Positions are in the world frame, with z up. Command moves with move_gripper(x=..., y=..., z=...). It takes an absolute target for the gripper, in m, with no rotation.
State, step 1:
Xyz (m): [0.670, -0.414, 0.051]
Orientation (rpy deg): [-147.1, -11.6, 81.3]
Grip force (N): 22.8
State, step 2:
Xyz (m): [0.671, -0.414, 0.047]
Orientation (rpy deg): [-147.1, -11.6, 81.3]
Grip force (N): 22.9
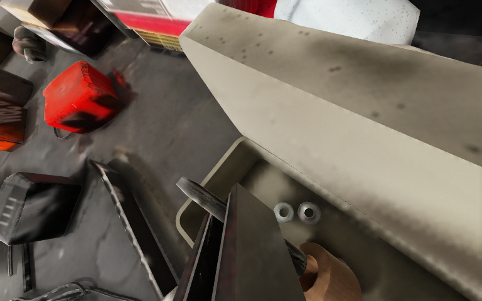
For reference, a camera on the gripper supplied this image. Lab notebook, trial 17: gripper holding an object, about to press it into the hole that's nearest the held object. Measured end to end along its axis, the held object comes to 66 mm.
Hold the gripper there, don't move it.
move_gripper(x=0.671, y=-0.414, z=0.047)
